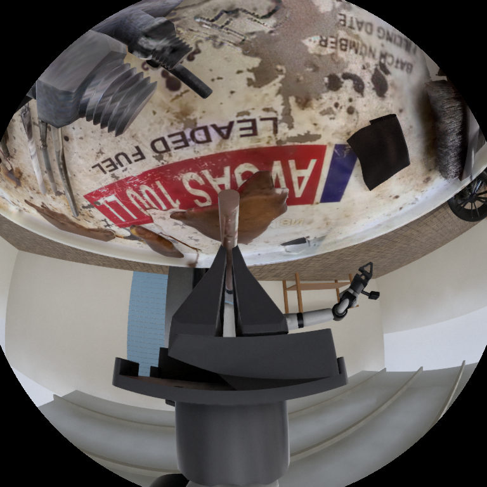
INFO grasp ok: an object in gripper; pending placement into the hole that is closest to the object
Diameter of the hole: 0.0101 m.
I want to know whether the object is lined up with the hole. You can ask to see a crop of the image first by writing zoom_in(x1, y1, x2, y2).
zoom_in(180, 230, 280, 330)
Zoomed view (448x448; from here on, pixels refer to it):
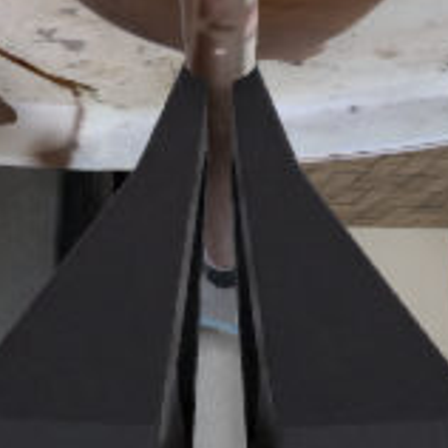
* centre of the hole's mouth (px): (225, 268)
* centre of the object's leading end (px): (223, 254)
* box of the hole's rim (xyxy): [204, 247, 245, 288]
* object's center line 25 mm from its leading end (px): (222, 197)
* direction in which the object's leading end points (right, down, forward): [-0.05, 0.65, 0.76]
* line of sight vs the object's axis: 27 degrees
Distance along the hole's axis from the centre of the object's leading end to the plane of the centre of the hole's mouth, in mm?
Hard to tell from nearly end-on: about 0 to 19 mm. A look from the side would settle it.
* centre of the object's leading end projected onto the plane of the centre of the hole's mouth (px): (224, 266)
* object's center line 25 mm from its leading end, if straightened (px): (222, 227)
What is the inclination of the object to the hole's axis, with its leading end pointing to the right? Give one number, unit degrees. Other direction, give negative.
0
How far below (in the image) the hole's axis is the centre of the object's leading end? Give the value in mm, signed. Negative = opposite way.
-0.3
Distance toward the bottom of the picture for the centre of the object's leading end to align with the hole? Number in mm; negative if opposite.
0.3
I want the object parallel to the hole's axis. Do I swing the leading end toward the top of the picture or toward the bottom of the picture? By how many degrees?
14 degrees up
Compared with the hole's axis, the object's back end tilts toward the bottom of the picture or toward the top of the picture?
up
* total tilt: 14 degrees
